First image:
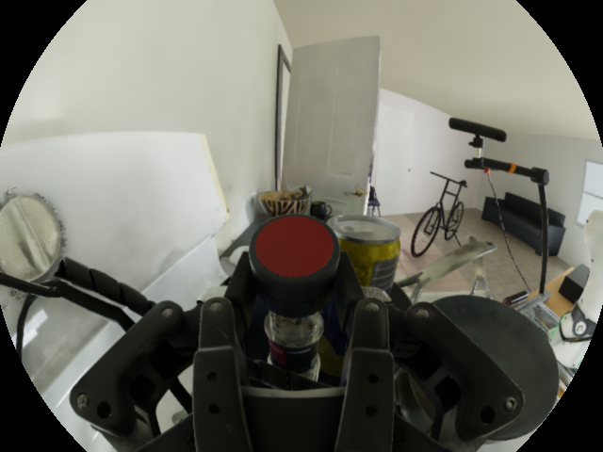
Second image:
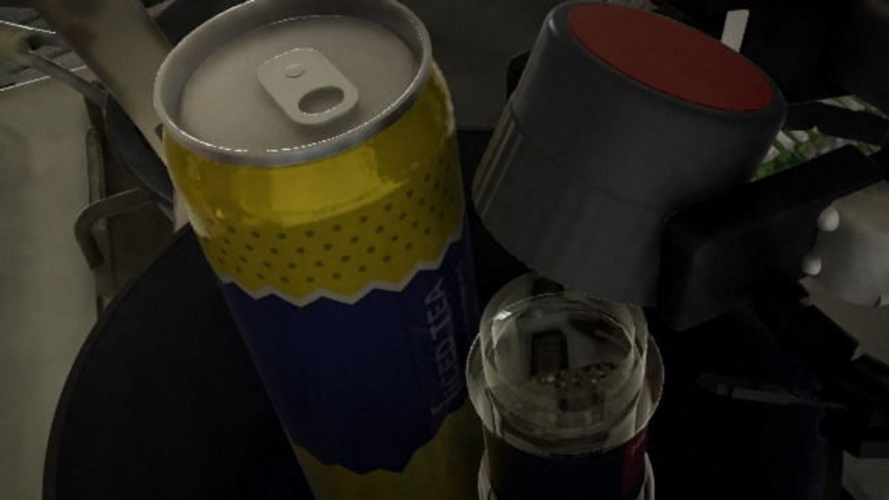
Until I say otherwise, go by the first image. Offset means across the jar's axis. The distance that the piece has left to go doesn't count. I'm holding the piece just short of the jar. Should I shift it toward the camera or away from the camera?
I should shift it away from the camera.
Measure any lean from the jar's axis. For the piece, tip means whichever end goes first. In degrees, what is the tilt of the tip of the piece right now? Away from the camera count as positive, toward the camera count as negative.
+26°
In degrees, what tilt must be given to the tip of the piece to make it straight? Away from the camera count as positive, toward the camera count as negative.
-26°
